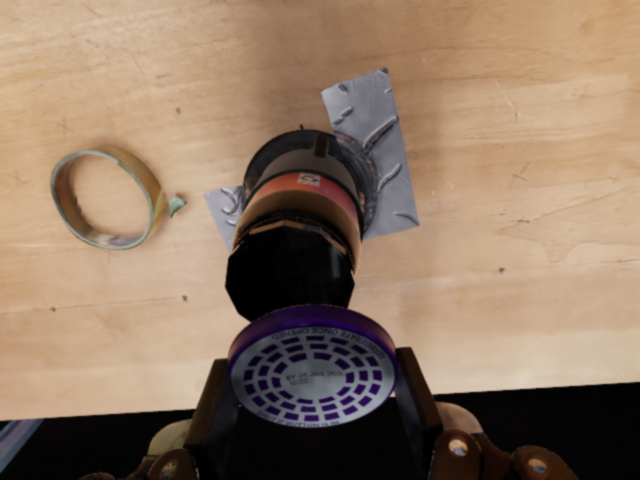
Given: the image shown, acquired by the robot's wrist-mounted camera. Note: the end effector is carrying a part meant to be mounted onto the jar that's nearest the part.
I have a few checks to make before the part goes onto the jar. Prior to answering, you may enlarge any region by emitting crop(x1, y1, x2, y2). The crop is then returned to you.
crop(130, 180, 430, 480)
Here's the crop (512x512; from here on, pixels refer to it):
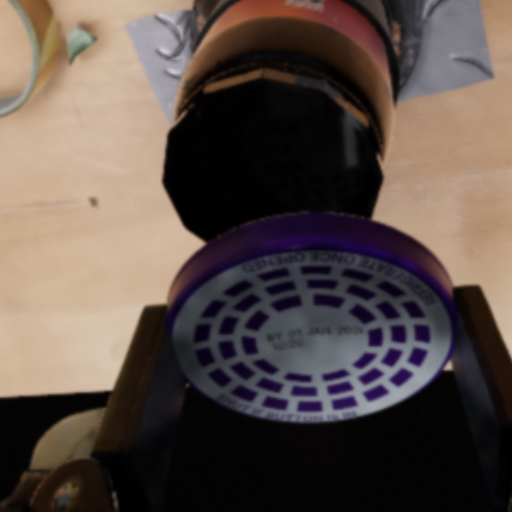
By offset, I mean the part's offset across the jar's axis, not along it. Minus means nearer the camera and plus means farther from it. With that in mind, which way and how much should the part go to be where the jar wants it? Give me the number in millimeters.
-15 mm
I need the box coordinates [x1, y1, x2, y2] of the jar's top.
[162, 78, 383, 268]
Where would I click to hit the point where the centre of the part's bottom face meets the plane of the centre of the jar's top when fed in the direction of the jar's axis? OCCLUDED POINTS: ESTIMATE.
(317, 232)
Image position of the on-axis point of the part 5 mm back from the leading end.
(312, 333)
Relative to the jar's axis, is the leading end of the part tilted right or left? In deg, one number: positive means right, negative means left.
-4.9
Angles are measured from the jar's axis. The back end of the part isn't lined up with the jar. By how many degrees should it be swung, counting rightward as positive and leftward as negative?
-4.9°
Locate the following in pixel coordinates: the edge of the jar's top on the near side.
(282, 79)
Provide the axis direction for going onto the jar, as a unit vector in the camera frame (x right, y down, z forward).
[0.03, -0.42, 0.91]
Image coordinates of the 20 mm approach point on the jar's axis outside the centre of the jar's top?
(262, 225)
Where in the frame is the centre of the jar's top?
(271, 180)
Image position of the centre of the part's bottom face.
(312, 314)
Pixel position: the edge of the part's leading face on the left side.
(166, 307)
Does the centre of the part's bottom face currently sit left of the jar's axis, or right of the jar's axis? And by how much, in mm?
right, 15 mm
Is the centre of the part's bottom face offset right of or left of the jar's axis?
right
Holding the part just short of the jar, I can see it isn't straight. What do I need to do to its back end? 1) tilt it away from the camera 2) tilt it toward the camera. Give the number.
2
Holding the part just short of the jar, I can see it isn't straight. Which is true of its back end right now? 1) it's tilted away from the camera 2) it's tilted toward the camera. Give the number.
1
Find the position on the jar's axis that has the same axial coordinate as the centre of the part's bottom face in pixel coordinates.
(255, 256)
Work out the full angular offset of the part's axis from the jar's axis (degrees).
9.7°
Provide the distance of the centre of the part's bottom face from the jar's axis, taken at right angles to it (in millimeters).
21 mm
